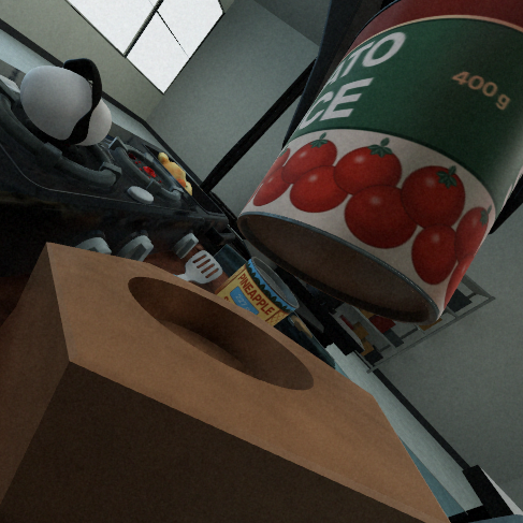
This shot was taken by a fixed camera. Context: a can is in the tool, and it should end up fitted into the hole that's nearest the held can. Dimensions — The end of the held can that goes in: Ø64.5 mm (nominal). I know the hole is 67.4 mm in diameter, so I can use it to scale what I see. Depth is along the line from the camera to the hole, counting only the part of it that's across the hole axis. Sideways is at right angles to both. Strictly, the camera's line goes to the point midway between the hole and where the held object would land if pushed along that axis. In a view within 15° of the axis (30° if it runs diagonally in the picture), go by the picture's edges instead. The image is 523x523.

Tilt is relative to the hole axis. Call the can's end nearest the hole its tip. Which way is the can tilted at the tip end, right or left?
Left
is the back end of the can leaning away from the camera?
yes
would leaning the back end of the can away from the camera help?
no
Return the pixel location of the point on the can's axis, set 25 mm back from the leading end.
(354, 209)
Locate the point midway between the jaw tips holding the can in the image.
(373, 181)
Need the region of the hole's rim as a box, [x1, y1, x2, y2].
[127, 276, 313, 389]
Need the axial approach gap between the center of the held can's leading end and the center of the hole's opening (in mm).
31.7 mm
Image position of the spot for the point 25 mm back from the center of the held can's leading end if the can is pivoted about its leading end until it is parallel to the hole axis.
(351, 202)
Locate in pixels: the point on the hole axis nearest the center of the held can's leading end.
(257, 240)
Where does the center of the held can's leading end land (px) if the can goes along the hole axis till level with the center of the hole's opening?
(275, 351)
